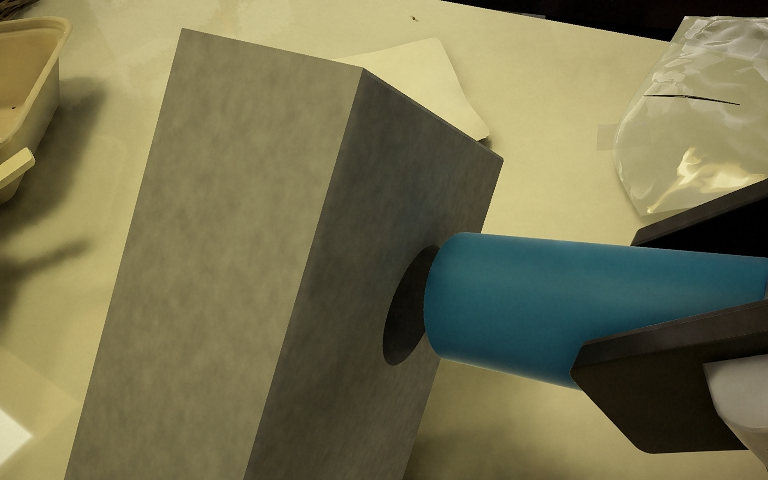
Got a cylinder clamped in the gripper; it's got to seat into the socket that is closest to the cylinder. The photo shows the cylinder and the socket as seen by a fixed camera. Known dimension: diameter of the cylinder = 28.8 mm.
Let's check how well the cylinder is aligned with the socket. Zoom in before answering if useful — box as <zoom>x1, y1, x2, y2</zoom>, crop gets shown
<zoom>320, 50, 750, 480</zoom>
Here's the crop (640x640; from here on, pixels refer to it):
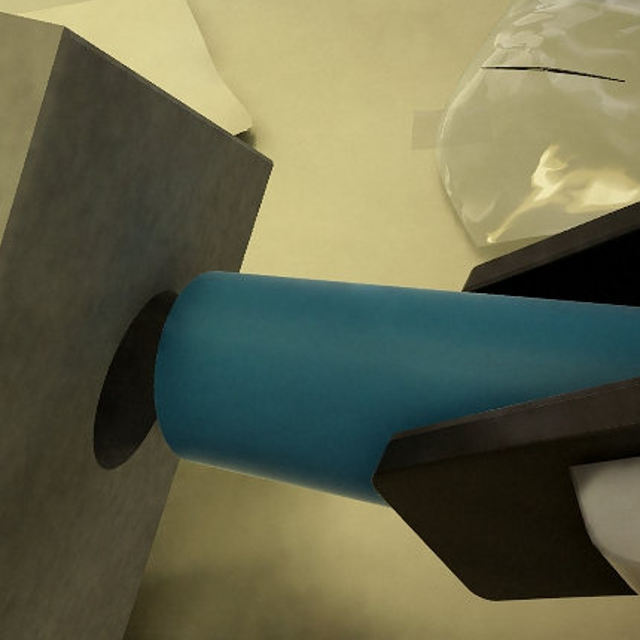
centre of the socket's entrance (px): (141, 380)
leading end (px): (204, 365)
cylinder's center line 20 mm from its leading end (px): (330, 385)
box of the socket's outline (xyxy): [93, 289, 184, 470]
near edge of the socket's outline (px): (108, 369)
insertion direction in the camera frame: [-0.86, -0.30, 0.41]
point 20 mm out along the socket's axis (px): (260, 426)
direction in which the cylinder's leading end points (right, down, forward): [-0.80, -0.08, 0.59]
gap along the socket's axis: 9.6 mm
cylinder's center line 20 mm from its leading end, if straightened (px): (332, 413)
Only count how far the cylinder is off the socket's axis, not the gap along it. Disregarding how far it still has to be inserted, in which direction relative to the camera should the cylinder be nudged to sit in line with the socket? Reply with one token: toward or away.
away
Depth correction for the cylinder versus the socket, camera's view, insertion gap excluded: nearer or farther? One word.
farther
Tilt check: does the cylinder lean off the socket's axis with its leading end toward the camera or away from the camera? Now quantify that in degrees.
away, 13°
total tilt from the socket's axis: 17°
